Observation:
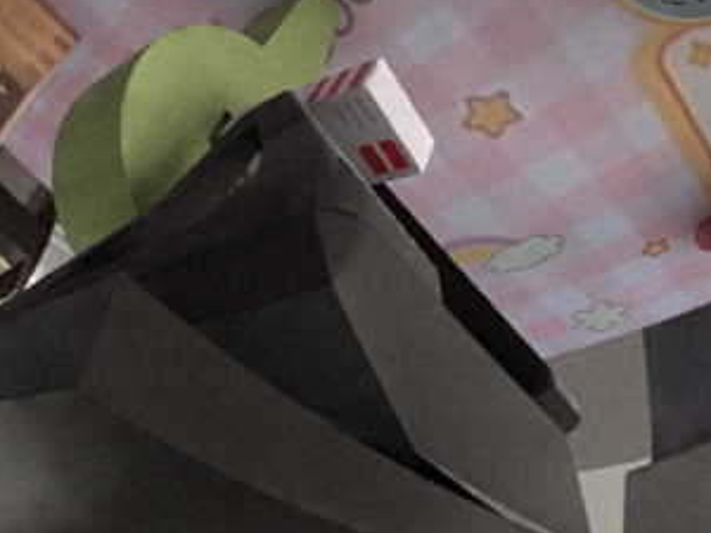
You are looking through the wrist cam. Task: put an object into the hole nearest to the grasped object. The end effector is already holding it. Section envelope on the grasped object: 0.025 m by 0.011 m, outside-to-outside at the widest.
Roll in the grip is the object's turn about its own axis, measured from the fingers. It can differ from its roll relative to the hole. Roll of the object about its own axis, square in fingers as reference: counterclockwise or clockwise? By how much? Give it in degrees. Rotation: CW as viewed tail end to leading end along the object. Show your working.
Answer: Across its leading end, its midline runs from [228, 120] to [282, 190]
Square in the fingers, that would run from [226, 123] to [284, 187]
So it's rolled about 6° clockwise
Final answer: Clockwise, 6 deg

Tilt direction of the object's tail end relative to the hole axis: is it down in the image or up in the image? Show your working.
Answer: Leading end at [256, 156]
30 mm back along its center line: [345, 132]
If it were straight, that would be at [347, 118]
The difference has a component of 11.9 px down in the image
At about 4.31 px/mm, that's 11.9 / 4.31 = 2.8 mm
Its tail end leans asin(2.8 / 30) = 5° that way, so its leading end points up in the image
Final answer: Down

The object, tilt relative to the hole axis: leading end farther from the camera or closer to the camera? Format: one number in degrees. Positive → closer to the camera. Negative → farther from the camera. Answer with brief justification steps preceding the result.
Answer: If it were straight, the object would be seen about 50° from end-on
It's seen about 44° from end-on
Its tail end leans 50 - 44 = 6° closer to the camera, so its leading end points farther from the camera
Final answer: -6

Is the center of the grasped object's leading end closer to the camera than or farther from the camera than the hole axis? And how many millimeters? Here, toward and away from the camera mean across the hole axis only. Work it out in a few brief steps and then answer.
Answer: Leading end at [256, 156], hole at [250, 159]
Gap along the axis ≈ 2.8 mm
Pushed straight in, it lands at [249, 159]
Its miss has a component of 0.9 px closer to the camera
Scale that way ≈ 2.46 px/mm
Offset = 0.9 / 2.46 = 0.4 mm
Final answer: Closer, 0.4 mm

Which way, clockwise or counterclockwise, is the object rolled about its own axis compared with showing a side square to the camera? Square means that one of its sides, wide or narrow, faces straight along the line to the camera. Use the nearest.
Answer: Counterclockwise

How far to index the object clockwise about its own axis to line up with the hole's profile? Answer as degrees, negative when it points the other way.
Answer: -6

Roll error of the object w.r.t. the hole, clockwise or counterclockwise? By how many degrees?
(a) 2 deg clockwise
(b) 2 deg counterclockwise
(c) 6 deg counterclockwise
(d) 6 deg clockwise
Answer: d
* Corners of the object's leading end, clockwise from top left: [239, 107], [291, 177], [273, 204], [217, 133]
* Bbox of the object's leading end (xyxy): [217, 107, 291, 204]
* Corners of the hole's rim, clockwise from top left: [225, 108], [288, 175], [274, 209], [207, 141]
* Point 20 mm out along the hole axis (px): [307, 136]
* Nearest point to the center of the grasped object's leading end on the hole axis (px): [257, 156]
